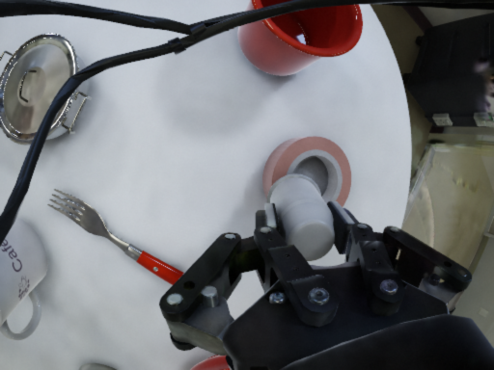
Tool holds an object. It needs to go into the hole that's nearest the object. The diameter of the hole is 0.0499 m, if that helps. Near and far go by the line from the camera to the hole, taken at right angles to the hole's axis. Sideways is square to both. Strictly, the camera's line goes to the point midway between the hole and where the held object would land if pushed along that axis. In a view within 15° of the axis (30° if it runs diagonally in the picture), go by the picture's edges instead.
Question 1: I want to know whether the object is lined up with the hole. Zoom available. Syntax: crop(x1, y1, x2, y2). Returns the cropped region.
crop(180, 100, 390, 310)
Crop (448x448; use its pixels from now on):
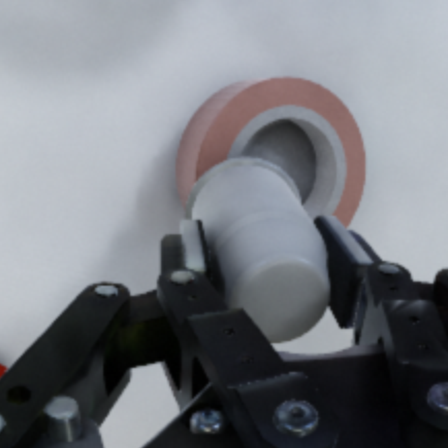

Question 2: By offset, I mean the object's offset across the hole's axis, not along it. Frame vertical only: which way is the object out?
Toward the bottom

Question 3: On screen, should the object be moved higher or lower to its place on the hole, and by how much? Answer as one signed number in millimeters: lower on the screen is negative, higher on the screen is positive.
+21.1 mm

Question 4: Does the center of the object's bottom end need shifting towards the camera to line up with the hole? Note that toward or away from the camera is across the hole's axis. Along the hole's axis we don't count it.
No

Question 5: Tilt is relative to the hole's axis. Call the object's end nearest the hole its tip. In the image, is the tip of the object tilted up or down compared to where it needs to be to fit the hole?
up

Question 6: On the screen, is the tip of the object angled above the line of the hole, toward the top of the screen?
Yes

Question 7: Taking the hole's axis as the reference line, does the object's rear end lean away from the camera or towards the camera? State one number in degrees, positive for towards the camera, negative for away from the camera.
11

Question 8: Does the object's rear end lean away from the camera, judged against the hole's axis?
No
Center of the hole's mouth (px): [288, 176]
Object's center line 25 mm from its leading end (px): [253, 237]
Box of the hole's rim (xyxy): [235, 118, 336, 232]
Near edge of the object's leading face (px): [190, 189]
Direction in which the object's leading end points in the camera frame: [0.03, -0.29, 0.96]
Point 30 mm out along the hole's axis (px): [327, 188]
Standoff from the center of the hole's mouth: 0.88 cm
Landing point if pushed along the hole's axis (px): [234, 208]
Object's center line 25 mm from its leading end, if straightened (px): [271, 228]
